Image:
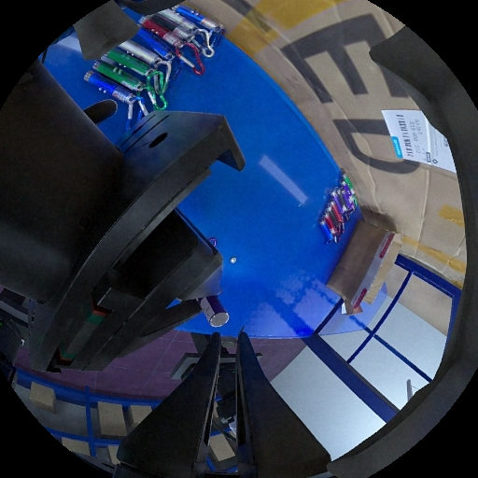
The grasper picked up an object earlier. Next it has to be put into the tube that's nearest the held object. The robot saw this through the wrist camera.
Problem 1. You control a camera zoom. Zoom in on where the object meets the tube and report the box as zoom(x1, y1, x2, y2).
zoom(170, 280, 270, 380)
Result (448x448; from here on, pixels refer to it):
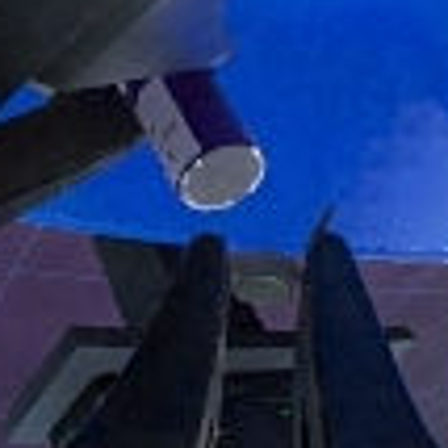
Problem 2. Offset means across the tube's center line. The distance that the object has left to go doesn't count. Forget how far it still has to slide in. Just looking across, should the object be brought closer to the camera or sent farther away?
closer
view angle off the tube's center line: 52°
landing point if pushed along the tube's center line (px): x=223, y=196
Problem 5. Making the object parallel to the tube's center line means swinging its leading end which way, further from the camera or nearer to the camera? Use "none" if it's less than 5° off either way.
nearer
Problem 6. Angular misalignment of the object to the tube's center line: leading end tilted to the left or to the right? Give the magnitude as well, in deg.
right, 26°
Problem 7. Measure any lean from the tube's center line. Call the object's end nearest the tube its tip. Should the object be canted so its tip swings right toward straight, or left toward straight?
Left
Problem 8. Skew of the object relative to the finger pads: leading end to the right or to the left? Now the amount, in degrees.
Hard to tell from this view: probably between 24° left and 9° right. I'd look again from closer, or from another side.
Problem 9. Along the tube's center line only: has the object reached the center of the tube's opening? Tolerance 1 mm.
no
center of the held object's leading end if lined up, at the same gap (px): x=265, y=251
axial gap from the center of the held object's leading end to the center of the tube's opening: 14 mm
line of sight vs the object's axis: 54°
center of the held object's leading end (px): x=264, y=269
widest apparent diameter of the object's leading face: 70 px
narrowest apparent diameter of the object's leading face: 39 px
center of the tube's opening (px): x=223, y=177
